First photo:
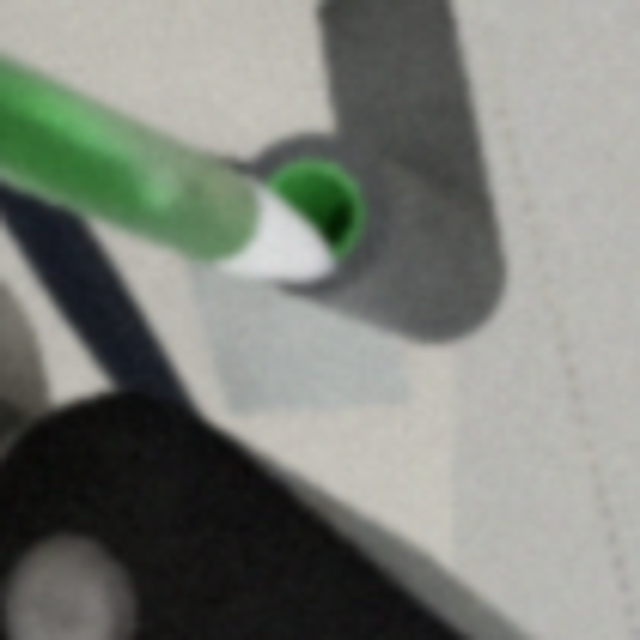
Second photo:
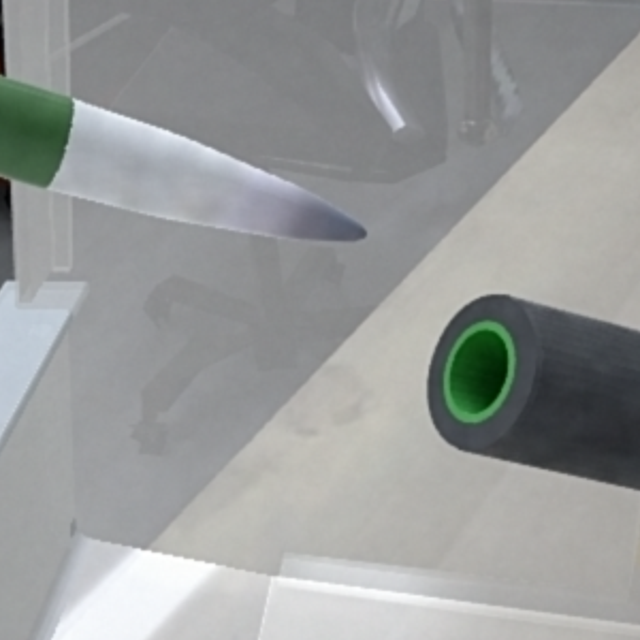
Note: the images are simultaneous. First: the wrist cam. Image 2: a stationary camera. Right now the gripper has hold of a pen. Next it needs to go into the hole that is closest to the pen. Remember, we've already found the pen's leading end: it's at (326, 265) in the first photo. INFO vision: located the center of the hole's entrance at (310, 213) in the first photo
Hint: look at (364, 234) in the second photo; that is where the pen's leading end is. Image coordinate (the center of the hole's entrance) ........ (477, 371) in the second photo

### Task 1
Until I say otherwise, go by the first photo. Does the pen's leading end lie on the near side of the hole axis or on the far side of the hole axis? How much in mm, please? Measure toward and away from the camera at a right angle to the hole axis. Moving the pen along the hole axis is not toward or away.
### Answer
9.6 mm to the near side
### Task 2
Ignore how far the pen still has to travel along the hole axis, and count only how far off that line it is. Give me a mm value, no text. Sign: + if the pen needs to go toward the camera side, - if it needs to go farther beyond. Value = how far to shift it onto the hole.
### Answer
-9.6
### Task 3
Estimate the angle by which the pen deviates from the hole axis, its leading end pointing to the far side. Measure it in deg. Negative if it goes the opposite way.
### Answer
1
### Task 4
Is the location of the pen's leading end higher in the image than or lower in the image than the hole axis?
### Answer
Lower
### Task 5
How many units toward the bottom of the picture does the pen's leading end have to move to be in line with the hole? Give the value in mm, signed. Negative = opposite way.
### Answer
-4.0
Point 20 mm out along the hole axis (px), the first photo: (239, 179)
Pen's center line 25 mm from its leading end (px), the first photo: (237, 225)
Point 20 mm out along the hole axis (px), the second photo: (305, 329)
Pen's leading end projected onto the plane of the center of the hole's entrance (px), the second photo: (507, 274)
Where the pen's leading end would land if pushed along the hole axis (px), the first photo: (382, 289)
